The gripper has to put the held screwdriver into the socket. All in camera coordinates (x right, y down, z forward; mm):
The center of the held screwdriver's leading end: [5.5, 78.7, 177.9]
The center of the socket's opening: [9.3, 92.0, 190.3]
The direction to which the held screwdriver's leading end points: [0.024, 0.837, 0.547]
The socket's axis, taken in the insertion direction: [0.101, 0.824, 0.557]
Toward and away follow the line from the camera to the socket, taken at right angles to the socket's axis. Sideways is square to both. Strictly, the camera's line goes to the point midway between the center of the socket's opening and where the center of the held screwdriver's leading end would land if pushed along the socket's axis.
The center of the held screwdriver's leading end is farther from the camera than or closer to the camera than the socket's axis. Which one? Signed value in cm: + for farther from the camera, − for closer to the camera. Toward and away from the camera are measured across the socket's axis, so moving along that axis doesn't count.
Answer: -0.26

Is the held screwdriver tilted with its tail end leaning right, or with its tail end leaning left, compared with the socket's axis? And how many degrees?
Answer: Right, 5 degrees

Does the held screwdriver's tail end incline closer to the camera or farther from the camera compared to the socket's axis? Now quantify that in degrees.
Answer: 0 degrees

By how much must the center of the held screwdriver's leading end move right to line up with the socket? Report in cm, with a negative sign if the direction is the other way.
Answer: 0.22
